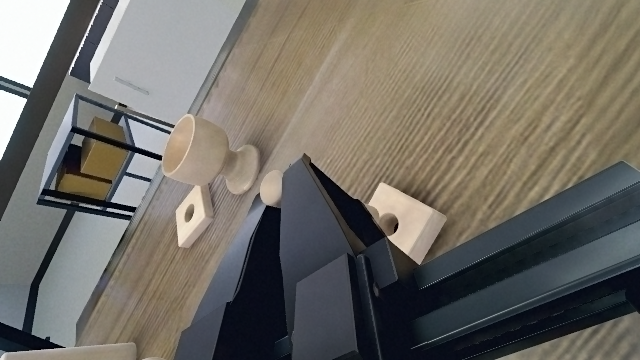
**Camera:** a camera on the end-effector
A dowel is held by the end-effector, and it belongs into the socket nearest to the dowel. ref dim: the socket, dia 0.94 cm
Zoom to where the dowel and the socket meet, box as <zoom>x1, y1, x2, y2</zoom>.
<zoom>360, 160, 460, 260</zoom>
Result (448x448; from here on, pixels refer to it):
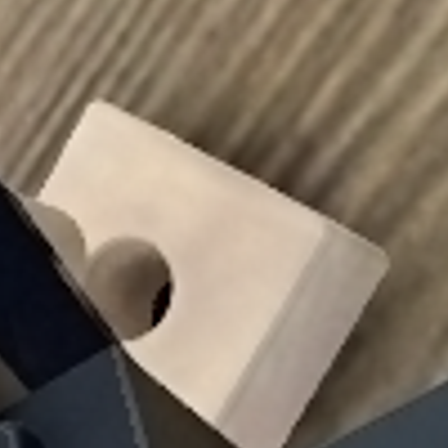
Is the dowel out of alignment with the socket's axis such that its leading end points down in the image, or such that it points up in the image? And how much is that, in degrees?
1 degree up
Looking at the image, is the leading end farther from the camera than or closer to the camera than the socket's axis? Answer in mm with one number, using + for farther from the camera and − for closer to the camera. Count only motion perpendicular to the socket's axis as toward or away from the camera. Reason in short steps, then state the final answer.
Leading end at x=39, y=259, socket at x=122, y=287
Gap along the axis ≈ 20.4 mm
Pushed straight in, it lands at x=158, y=303
Its miss has a component of 38.9 px closer to the camera
Scale that way ≈ 9.52 px/mm
Offset = 38.9 / 9.52 = 4.1 mm
So: -4.1
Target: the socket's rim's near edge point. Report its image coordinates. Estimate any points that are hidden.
x=167, y=304
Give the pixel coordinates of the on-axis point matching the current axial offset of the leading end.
x=2, y=243
